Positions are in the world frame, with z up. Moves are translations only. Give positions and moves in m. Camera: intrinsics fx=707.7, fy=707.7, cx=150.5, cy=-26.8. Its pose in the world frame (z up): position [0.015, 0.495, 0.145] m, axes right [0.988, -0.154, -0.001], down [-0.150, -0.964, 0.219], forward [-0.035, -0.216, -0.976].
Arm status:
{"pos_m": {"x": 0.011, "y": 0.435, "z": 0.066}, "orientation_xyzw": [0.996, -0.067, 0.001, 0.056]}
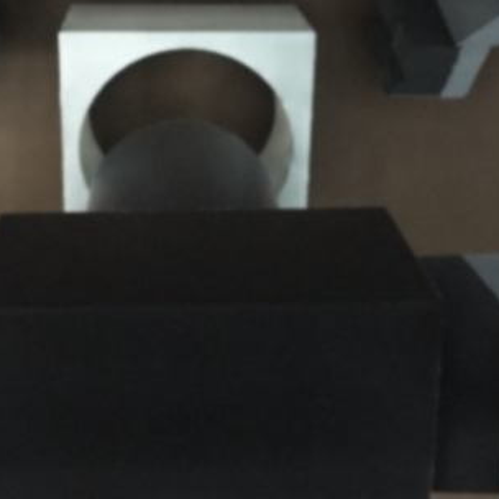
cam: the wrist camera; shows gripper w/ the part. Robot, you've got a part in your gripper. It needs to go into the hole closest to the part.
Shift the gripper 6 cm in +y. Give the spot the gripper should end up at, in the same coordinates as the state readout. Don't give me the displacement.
{"x": 0.011, "y": 0.495, "z": 0.066}
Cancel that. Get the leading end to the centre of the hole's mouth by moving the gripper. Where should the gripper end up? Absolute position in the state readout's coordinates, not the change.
{"x": 0.014, "y": 0.446, "z": 0.065}
